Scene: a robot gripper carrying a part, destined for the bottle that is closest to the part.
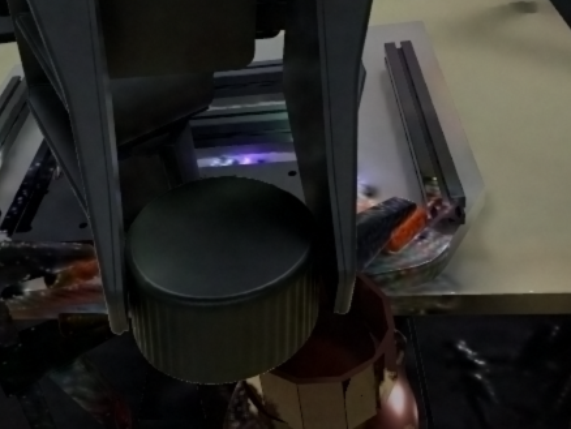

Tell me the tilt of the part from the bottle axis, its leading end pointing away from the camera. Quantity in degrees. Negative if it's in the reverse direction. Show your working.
If it were straight, the part would be seen about 43° from end-on
It's seen about 45° from end-on
Its top leans 45 - 43 = 2° further from the camera, so its leading end points nearer to the camera
Answer: -2
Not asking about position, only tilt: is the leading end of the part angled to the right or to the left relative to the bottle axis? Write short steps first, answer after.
Leading end at (226, 312)
20 mm back along its center line: (224, 234)
If it were straight, that would be at (210, 238)
The difference has a component of 13.8 px to the right
At about 5.32 px/mm, that's 13.8 / 5.32 = 2.6 mm
Its top leans asin(2.6 / 20) = 7° that way, so its leading end points to the left
Answer: Left
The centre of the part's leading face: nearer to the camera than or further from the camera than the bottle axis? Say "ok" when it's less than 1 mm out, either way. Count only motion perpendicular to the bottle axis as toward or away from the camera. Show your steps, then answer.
Leading end at (226, 312), bottle at (313, 318)
Gap along the axis ≈ 11.5 mm
Pushed straight on, it lands at (235, 351)
Its miss has a component of 21.1 px nearer to the camera
Scale that way ≈ 3.73 px/mm
Offset = 21.1 / 3.73 = 5.7 mm
Answer: Nearer
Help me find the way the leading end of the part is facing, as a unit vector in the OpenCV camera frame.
[0.06, 0.87, 0.48]
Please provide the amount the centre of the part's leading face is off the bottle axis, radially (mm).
18.5 mm
